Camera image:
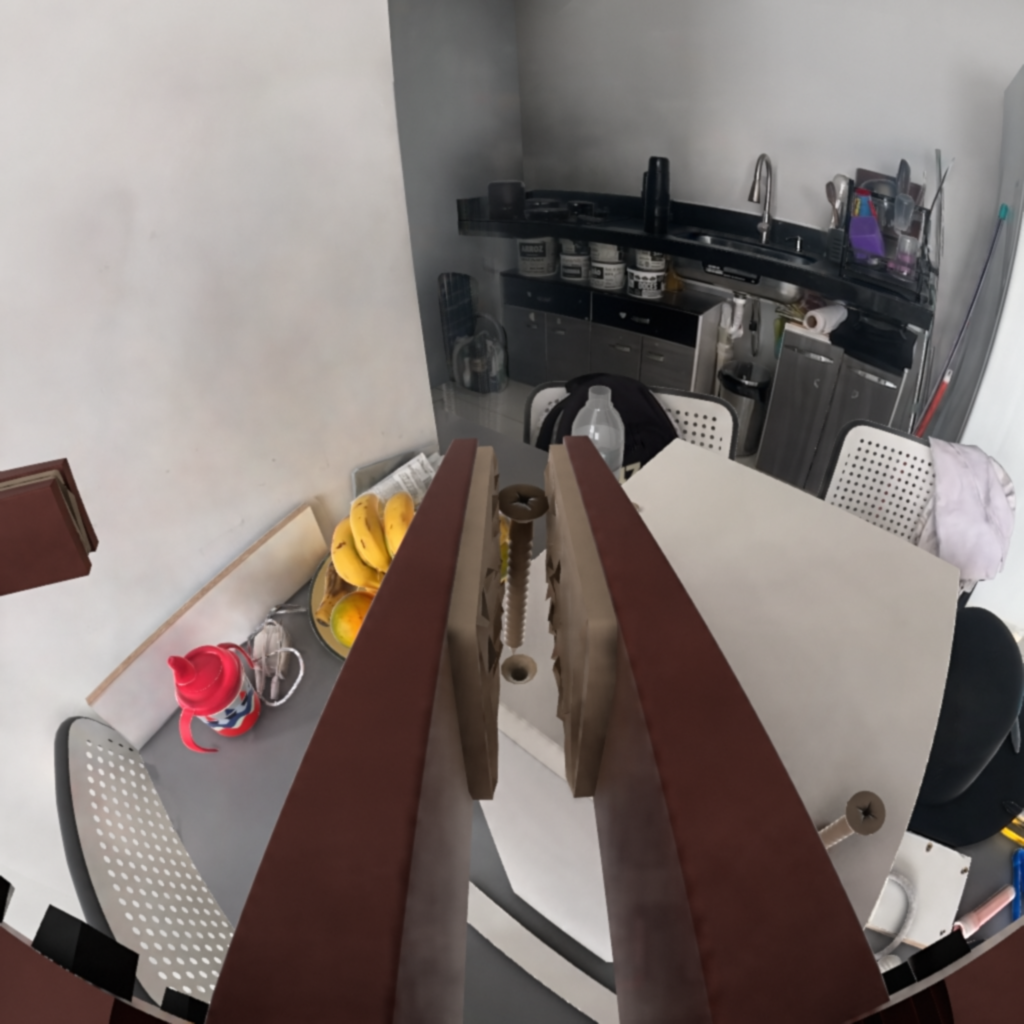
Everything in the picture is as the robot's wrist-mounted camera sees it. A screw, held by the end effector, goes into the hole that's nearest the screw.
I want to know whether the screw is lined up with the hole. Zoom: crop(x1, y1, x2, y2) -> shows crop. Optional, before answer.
crop(340, 540, 580, 780)
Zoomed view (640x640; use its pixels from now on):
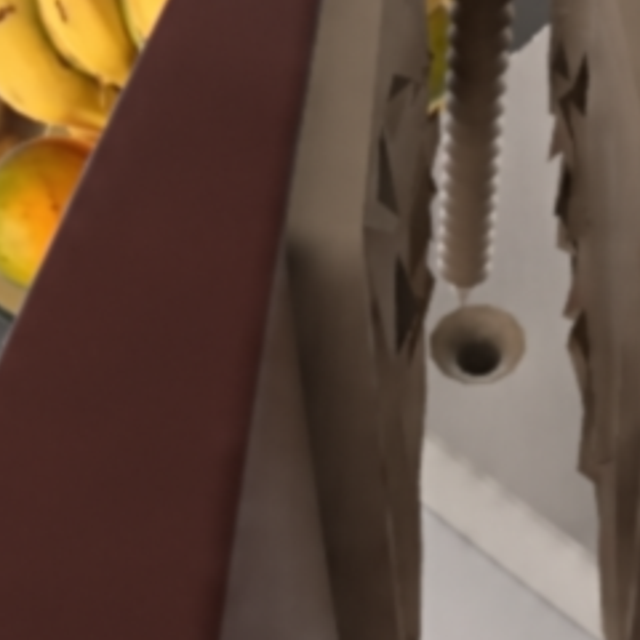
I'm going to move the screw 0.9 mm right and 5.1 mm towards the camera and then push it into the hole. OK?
Not yet. That move goes the wrong way. Tilt the screw's rear end 5° left, pivoting on its bottom. Move the screw 0.9 mm right and 5.1 mm away from the camera. Then slide it straight in.
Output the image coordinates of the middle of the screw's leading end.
[461, 306]
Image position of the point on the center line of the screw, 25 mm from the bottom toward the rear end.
[478, 54]
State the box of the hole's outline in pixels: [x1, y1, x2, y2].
[436, 310, 518, 378]
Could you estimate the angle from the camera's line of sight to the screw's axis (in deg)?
34°
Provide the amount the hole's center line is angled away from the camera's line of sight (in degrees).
33°
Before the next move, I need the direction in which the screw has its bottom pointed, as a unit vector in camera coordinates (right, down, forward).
[-0.04, 0.77, 0.64]
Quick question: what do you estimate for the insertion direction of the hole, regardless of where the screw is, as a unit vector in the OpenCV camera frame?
[0.05, 0.77, 0.64]
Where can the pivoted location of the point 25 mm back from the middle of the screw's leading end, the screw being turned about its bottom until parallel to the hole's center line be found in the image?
[440, 52]
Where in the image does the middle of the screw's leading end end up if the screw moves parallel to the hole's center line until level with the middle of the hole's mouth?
[470, 399]
